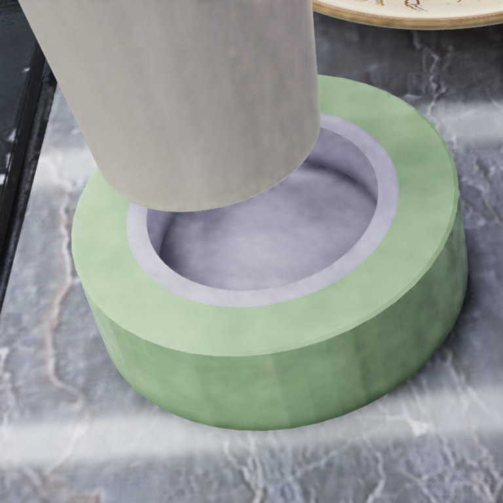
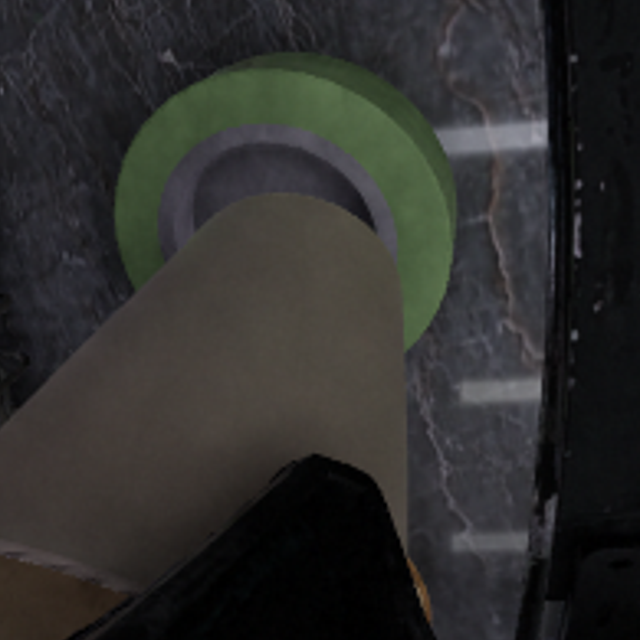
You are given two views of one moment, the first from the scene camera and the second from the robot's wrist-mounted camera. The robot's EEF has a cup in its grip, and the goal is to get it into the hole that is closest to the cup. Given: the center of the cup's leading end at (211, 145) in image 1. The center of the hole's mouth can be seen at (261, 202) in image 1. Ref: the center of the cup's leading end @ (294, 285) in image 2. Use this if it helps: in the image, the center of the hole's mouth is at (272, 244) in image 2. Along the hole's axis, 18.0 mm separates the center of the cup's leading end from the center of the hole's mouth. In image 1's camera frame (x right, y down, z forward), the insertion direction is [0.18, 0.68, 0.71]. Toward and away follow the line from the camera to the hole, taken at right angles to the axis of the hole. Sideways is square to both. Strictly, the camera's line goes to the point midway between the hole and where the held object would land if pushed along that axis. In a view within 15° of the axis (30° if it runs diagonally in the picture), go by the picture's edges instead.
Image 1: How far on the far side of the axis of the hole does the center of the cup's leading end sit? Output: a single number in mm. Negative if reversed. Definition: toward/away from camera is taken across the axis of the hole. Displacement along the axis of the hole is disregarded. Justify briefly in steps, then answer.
Image 1: leading end at (211, 145), hole at (261, 202)
Image 2: leading end at (294, 285), hole at (272, 244)
Let g be the gap along the axis, d the offset away from image 1's camera, and s the offset to the right in image 1
s ≈ -9.3 mm
In image 1 it looks 18.1 mm out along the axis: 0.72 g + 0.69 d + 0.01 s = 18.1
In image 2 it looks 11.6 mm across the axis (right is positive): 0.8 d - 0.6 s = 11.6
Solving: g = 18.1 mm, d = 7.5 mm
So: +7.5

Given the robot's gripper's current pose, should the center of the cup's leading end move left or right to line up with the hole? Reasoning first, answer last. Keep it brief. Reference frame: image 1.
Leading end at (211, 145), hole at (261, 202)
Gap along the axis ≈ 18.0 mm
Pushed straight in, it lands at (223, 192)
Its miss has a component of 33.7 px left
Scale that way ≈ 3.62 px/mm
Offset = 33.7 / 3.62 = 9.3 mm
So: Right

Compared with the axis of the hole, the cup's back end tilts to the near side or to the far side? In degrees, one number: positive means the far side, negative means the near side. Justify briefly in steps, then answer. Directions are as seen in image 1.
Leading end at (211, 145)
30 mm back along its center line: (186, 52)
If it were straight, that would be at (187, 60)
The difference has a component of 8.8 px to the far side
At about 2.42 px/mm, that's 8.8 / 2.42 = 3.6 mm
Its back end leans asin(3.6 / 30) = 7° that way, so its leading end points to the near side
So: +7
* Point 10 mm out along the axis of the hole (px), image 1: (254, 176)
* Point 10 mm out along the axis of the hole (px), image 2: (263, 257)
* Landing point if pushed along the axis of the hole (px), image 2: (309, 259)
